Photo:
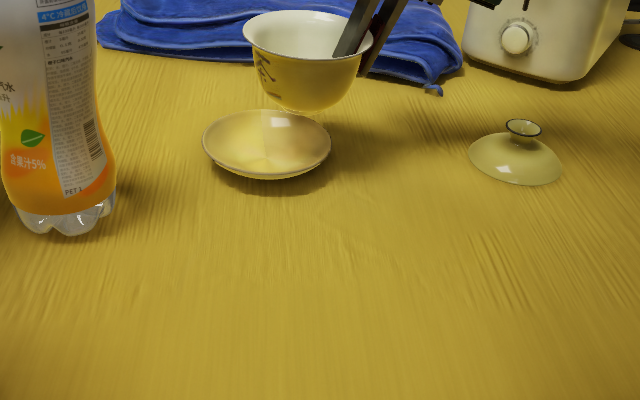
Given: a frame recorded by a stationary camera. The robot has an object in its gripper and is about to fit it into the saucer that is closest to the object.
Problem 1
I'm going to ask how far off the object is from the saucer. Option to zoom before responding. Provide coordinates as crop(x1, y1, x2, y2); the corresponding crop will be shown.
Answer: crop(100, 0, 440, 340)
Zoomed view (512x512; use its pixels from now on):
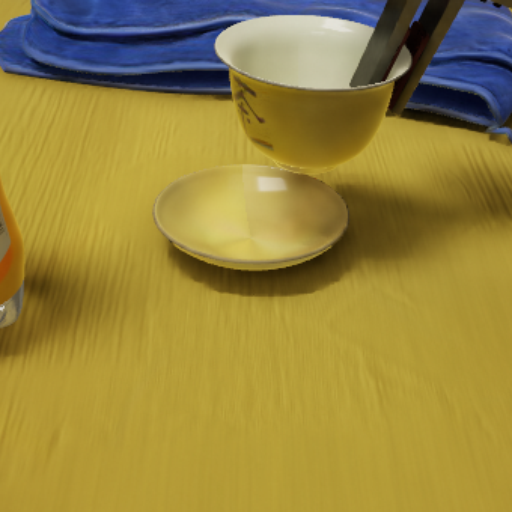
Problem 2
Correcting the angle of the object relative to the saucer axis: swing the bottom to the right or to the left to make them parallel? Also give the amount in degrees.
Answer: 1° right
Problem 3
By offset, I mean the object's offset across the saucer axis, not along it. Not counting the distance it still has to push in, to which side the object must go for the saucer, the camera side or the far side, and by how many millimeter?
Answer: To the camera side, 11.1 mm.
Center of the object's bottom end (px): x=306, y=158
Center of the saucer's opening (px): x=252, y=208
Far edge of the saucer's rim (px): x=255, y=165
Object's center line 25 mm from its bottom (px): x=309, y=110
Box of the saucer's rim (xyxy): [157, 165, 344, 259]
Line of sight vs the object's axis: 63°
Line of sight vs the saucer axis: 60°
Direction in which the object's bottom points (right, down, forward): [-0.08, 0.81, 0.58]
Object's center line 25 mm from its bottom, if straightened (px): x=308, y=110
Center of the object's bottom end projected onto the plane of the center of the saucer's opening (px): x=303, y=200
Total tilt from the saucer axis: 1°
